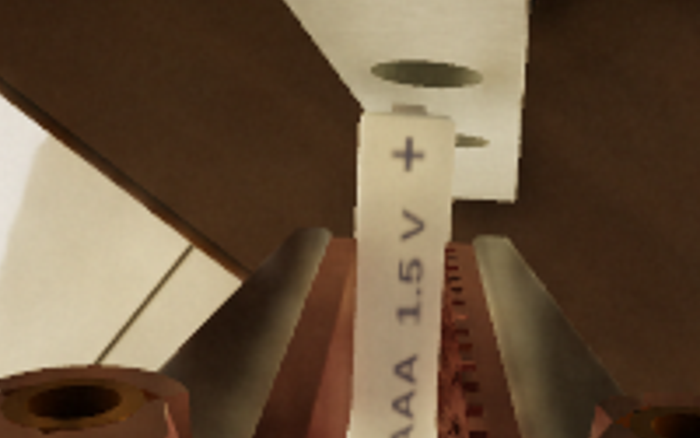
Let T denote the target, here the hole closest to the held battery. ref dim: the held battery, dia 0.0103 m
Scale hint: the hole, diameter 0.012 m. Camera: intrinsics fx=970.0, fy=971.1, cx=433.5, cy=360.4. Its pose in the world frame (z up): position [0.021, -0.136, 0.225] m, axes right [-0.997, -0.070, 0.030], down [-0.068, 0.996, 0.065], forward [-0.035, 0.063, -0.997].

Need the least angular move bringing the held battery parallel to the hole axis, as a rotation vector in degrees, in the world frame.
[8, 0, -1]
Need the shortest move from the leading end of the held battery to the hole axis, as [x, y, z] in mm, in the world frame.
[-1.7, 0.0, 1.5]
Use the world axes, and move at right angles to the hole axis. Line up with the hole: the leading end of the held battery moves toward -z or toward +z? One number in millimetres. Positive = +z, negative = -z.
+1.5
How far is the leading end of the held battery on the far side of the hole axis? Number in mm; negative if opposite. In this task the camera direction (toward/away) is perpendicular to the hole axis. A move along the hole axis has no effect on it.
+1.5
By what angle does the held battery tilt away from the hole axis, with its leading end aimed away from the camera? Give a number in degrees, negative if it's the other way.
-8.0
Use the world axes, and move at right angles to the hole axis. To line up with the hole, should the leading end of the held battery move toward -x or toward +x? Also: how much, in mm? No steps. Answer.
-x, 1.7 mm
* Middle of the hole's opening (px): [427, 75]
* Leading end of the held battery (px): [409, 104]
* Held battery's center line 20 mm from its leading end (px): [399, 289]
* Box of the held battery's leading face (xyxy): [361, 100, 456, 108]
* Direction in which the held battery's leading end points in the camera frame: [0.06, -0.98, -0.20]
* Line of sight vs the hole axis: 77.2°
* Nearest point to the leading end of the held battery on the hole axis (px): [425, 103]
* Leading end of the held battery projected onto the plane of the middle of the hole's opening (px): [411, 77]
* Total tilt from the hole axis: 8.1°
